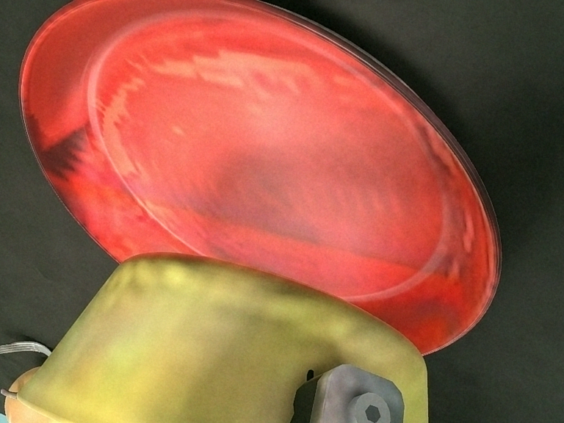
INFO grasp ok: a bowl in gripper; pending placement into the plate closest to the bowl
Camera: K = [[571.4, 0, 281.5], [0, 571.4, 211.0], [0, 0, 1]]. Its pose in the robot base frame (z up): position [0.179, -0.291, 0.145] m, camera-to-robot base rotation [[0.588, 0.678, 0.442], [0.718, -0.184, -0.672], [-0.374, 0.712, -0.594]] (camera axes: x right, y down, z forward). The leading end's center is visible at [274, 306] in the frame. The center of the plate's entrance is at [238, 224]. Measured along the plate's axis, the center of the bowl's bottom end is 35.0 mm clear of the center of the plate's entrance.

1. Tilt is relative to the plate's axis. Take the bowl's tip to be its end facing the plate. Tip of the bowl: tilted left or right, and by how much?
Left by 8°
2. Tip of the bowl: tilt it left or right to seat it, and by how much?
Right by 8°
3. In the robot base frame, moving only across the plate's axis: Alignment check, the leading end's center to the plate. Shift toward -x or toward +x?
-x
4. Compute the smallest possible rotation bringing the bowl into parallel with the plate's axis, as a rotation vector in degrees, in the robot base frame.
[-8, -15, 0]
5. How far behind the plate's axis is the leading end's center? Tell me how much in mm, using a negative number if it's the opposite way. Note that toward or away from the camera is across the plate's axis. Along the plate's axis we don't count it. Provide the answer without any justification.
-21.0
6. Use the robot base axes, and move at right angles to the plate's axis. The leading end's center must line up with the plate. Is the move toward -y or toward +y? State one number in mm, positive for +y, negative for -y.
-30.9
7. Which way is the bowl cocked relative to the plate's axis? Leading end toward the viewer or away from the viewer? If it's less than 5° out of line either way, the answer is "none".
Toward
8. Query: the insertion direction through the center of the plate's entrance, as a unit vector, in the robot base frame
[0.00, 0.00, -1.00]
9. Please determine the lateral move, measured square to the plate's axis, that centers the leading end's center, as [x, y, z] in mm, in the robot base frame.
[-8.8, -30.9, 0.0]
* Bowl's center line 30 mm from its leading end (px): [243, 401]
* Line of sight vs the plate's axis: 57°
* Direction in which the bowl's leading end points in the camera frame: [0.31, -0.88, 0.35]
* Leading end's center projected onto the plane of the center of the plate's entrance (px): [312, 226]
